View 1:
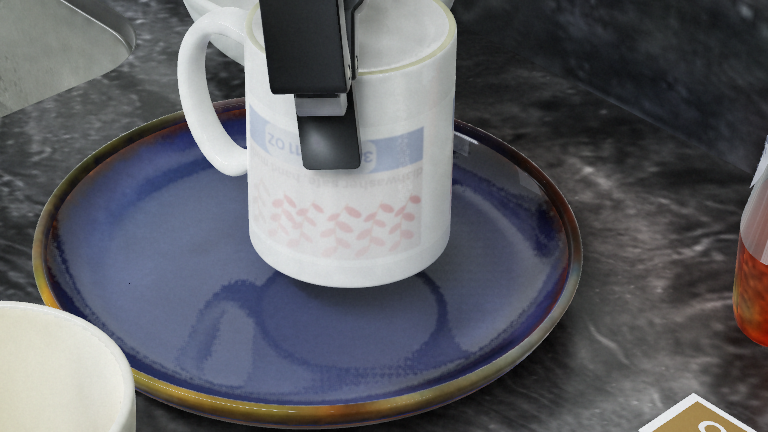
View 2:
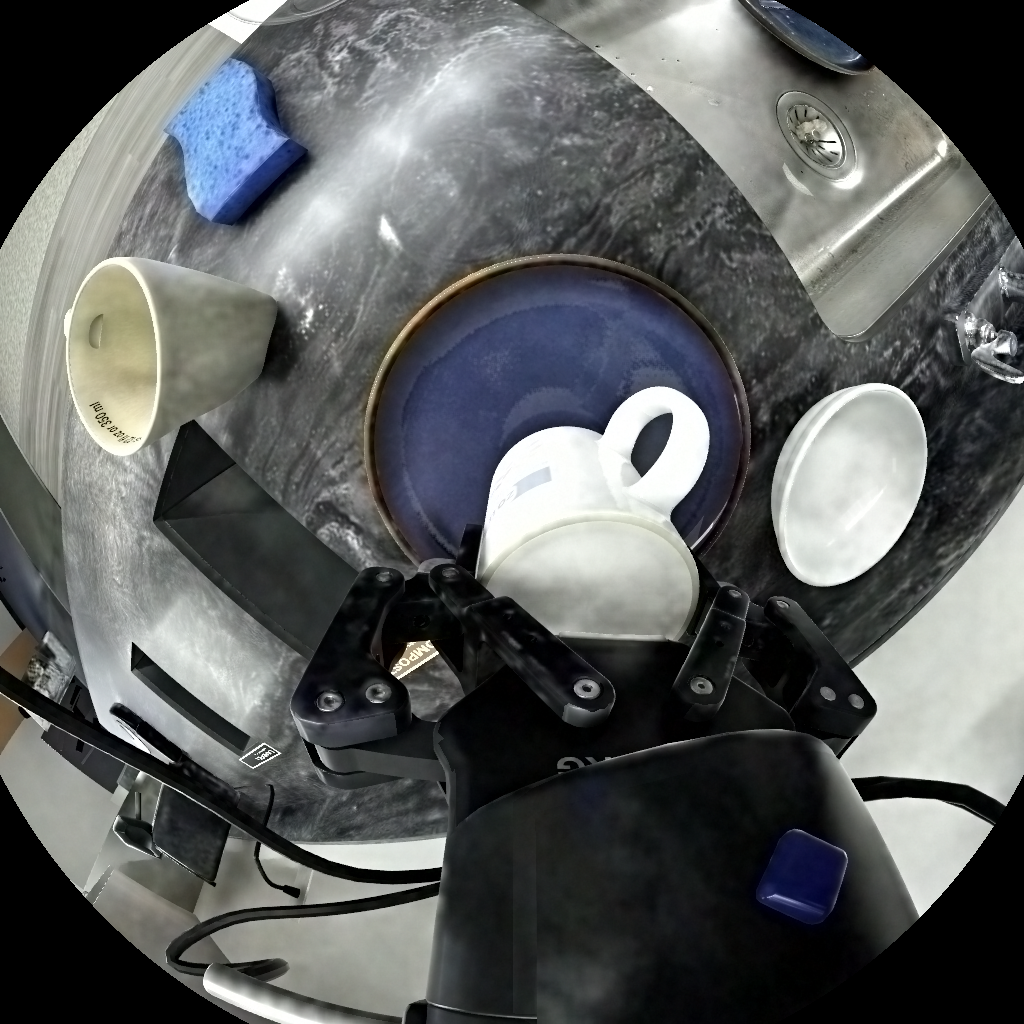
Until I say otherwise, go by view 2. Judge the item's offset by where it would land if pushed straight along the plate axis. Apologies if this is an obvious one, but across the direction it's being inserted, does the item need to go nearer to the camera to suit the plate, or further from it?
nearer
